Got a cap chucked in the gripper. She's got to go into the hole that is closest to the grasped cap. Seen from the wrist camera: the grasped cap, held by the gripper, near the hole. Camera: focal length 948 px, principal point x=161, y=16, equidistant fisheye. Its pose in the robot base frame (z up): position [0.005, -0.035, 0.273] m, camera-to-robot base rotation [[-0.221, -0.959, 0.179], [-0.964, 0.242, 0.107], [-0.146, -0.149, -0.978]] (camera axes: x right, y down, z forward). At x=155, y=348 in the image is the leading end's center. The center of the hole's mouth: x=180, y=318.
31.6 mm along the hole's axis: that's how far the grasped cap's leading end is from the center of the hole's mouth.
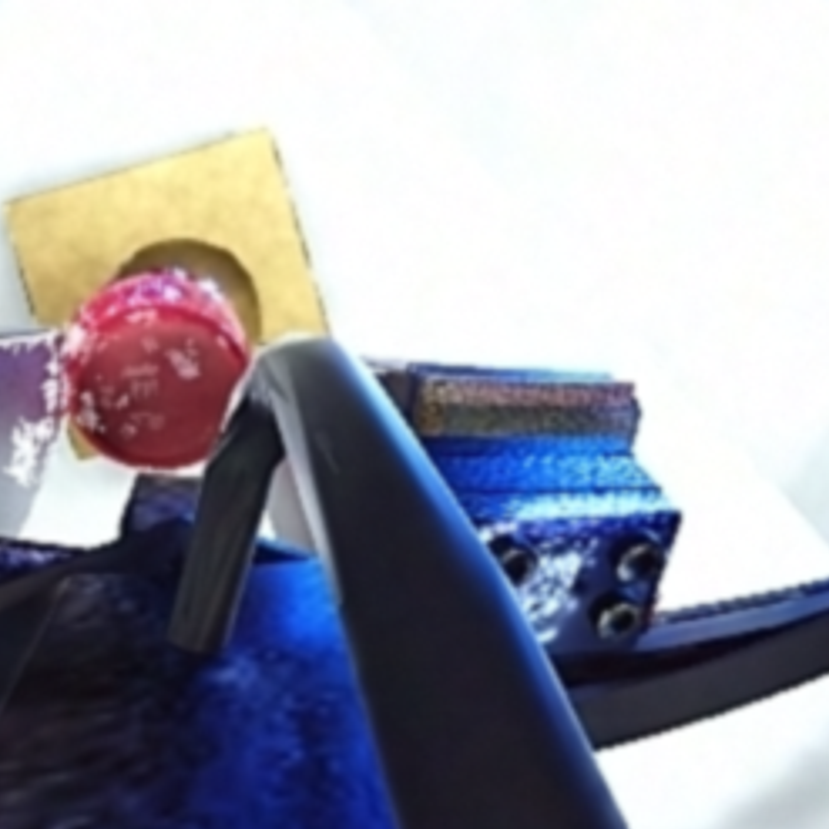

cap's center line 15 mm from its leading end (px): x=155, y=381
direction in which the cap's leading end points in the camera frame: [0.00, -0.04, 1.00]
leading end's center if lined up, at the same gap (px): x=158, y=347
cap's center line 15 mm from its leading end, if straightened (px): x=141, y=365
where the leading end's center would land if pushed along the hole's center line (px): x=178, y=319
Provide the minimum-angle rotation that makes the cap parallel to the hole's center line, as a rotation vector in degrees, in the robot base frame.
[-6, 12, 0]
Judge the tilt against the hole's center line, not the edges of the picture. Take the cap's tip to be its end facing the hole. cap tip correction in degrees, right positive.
8.2
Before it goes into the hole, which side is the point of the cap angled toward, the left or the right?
It's angled toward the left.
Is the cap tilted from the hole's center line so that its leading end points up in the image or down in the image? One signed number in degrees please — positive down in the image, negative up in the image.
-10.9
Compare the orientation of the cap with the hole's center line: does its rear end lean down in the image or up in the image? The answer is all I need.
down
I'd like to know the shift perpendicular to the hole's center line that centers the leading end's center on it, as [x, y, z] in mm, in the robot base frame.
[0.1, -0.5, 0.0]
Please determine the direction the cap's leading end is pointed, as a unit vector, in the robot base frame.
[0.22, 0.10, -0.97]
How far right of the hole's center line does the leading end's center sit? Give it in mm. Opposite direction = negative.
-0.5
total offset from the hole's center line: 0.6 mm
